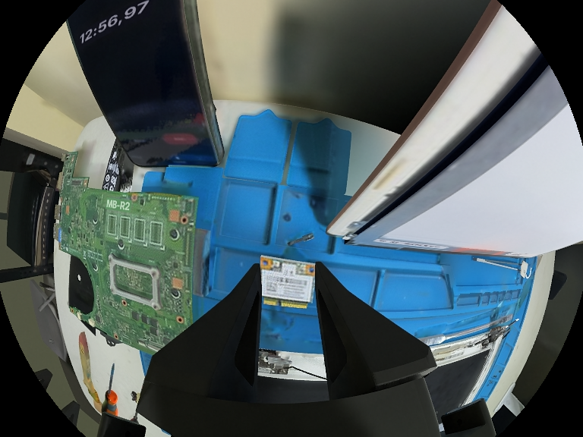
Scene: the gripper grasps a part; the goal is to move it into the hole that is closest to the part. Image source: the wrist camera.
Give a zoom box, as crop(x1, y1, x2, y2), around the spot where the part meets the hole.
crop(100, 110, 420, 430)
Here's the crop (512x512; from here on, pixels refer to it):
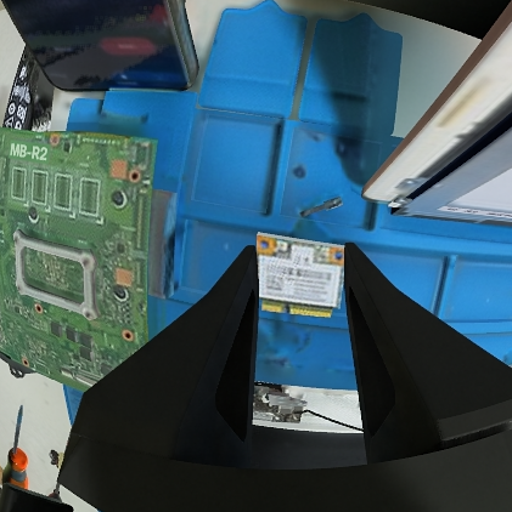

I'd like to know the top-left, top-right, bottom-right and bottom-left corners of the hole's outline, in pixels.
(185, 218), (448, 256), (433, 322), (178, 288)

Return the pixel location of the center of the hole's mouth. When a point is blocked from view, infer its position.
(314, 278)

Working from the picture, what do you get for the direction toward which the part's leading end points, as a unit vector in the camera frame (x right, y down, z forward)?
[-0.02, -0.13, 0.99]

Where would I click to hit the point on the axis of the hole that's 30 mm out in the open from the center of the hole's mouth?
(317, 303)

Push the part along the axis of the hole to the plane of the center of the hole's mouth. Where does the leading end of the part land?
(299, 268)

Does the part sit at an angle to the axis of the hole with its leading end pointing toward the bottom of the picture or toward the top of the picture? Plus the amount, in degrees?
up, 10°

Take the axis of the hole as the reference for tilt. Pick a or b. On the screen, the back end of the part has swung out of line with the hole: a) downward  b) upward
a

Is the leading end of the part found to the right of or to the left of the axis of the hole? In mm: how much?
left, 5.8 mm

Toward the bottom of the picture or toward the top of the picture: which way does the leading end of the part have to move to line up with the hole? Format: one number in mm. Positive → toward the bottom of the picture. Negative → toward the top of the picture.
4.3

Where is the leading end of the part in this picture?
(299, 275)

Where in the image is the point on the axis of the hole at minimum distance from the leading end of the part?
(315, 286)

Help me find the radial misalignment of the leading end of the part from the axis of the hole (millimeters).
7.2 mm
